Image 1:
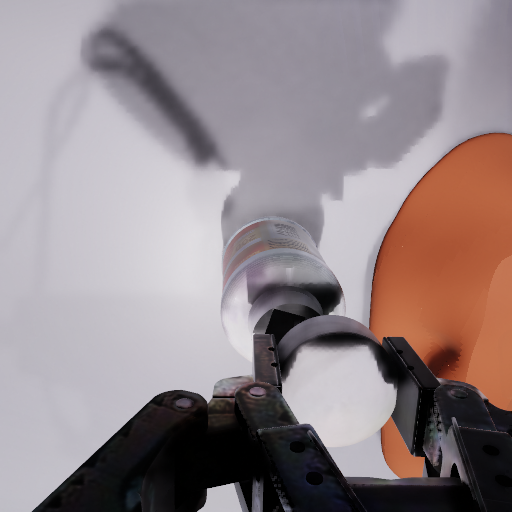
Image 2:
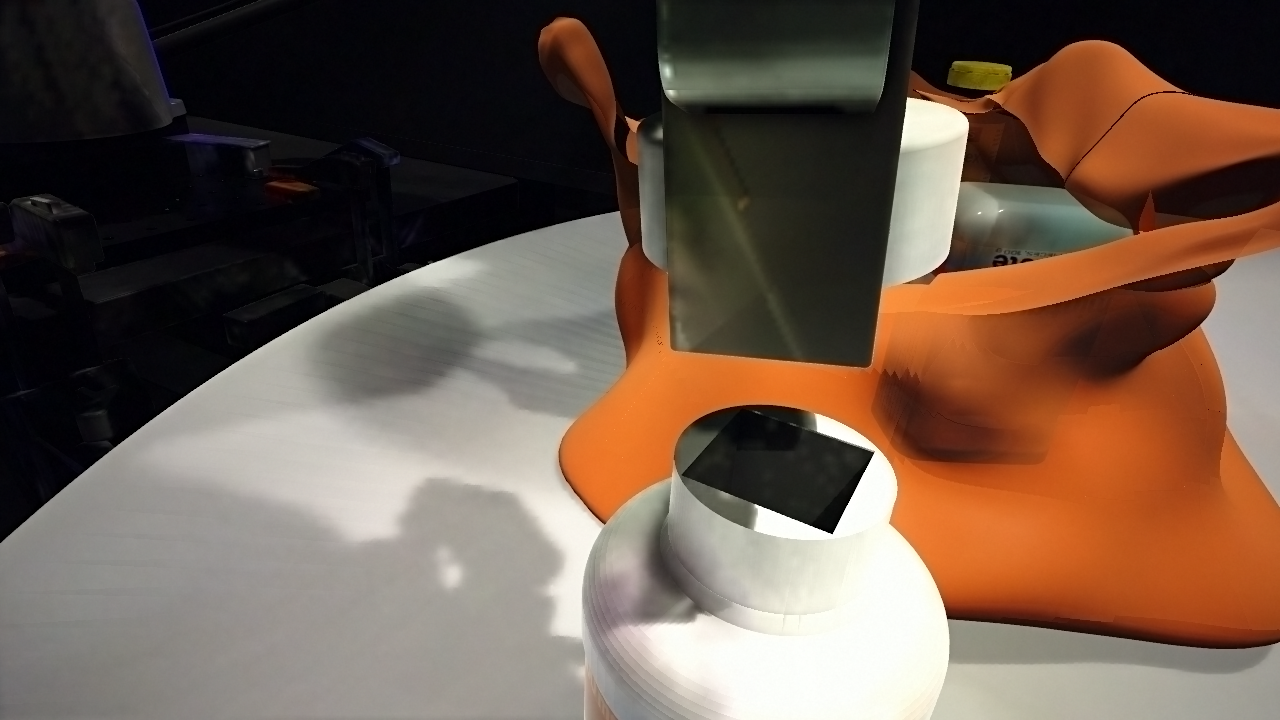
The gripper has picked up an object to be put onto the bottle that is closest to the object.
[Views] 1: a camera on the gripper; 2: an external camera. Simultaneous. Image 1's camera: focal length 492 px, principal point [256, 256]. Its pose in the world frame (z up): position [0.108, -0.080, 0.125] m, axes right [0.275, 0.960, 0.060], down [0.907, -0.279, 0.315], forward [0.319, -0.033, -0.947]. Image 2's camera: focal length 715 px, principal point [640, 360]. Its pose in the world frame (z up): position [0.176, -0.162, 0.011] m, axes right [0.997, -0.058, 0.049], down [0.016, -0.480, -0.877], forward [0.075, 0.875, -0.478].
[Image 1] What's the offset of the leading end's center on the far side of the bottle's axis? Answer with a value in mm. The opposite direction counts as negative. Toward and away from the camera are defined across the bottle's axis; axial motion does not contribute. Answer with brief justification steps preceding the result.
Image 1: leading end at [328, 369], bottle at [290, 339]
Image 2: leading end at [790, 237], bottle at [783, 463]
Let g be the gap along the axis, d the offset away from image 1's camera, and s the offset to the right in image 1
s ≈ 9.7 mm
In image 1 it looks 13.1 mm out along the axis: 0.48 g + 0.87 d - 0.04 s = 13.1
In image 2 it looks 29.3 mm out along the axis: 0.82 g + 0.2 d + 0.54 s = 29.3
Solving: g = 29.5 mm, d = -0.8 mm
Final answer: -0.8
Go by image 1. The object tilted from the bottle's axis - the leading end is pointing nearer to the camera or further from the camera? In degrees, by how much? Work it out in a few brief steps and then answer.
If it were straight, the object would be seen about 33° from end-on
It's seen about 28° from end-on
Its back end leans 33 - 28 = 5° nearer to the camera, so its leading end points further from the camera
Final answer: 5 deg further
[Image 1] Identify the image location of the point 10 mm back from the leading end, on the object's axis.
[333, 383]
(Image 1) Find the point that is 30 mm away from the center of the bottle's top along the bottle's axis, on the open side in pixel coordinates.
[301, 381]
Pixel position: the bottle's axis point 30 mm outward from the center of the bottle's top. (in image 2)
[819, 261]
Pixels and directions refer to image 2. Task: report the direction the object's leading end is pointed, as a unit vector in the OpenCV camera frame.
[0.05, 0.88, 0.47]
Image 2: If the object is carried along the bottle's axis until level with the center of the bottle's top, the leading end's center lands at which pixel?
[760, 424]
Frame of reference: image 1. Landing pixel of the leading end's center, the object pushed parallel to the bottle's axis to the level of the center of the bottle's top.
[313, 329]
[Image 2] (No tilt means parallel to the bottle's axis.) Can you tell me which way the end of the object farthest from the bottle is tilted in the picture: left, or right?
Left
